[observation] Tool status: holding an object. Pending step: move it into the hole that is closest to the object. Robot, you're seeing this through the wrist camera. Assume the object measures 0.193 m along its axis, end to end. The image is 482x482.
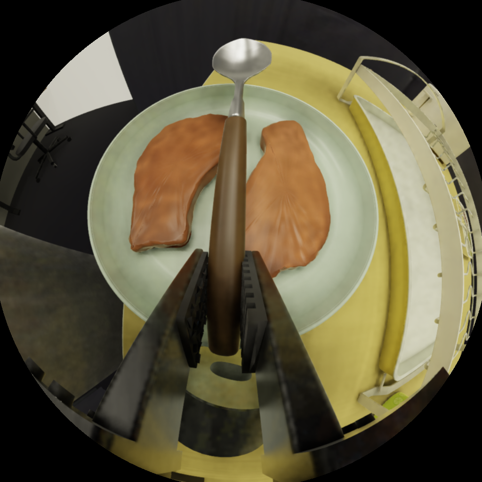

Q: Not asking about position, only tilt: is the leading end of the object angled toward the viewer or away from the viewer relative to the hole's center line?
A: Away
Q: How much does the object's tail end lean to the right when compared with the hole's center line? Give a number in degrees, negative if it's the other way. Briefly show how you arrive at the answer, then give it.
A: Leading end at (223, 352)
50 mm back along its center line: (227, 234)
If it were straight, that would be at (250, 241)
The difference has a component of 20.4 px to the left
At about 2.49 px/mm, that's 20.4 / 2.49 = 8.2 mm
Its tail end leans asin(8.2 / 50) = 9° that way, so its leading end points to the right
So: -9
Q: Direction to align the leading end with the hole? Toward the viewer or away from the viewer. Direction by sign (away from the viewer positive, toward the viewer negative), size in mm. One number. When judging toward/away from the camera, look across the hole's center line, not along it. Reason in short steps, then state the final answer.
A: Leading end at (223, 352), hole at (231, 370)
Gap along the axis ≈ 8.1 mm
Pushed straight in, it lands at (220, 367)
Its miss has a component of 0.9 px away from the viewer
Scale that way ≈ 1.03 px/mm
Offset = 0.9 / 1.03 = 0.9 mm
So: -0.9
